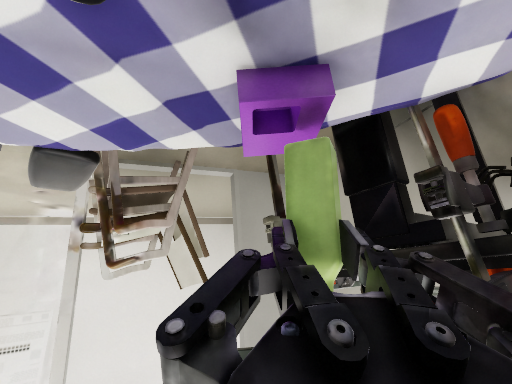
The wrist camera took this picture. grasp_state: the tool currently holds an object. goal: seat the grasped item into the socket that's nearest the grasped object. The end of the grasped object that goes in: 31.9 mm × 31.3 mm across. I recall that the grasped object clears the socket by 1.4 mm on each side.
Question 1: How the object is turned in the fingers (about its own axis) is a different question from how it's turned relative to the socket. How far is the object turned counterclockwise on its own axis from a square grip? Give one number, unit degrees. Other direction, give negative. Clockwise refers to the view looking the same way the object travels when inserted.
24
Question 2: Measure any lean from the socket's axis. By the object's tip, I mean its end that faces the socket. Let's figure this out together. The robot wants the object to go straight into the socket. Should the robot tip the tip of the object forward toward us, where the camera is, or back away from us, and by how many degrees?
Back away from us, 4 degrees.
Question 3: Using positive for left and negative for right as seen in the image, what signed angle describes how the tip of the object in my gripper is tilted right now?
-6°
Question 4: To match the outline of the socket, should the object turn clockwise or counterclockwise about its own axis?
Clockwise
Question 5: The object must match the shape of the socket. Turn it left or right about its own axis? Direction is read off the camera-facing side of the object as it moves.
Right
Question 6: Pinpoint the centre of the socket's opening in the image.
[275, 121]
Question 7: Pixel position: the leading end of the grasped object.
[310, 146]
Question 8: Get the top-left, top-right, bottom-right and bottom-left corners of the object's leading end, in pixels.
[283, 143], [328, 134], [335, 150], [296, 156]
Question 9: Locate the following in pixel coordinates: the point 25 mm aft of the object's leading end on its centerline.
[312, 180]
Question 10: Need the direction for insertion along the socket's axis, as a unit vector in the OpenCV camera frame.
[-0.09, -0.95, 0.31]
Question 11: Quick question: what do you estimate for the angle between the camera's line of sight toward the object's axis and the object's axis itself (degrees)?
68
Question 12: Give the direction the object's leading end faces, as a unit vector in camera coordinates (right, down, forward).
[-0.01, -0.98, 0.22]
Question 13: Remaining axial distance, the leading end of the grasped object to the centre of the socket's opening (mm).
24.2 mm
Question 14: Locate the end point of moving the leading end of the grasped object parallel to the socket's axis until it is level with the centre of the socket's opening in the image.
[305, 118]
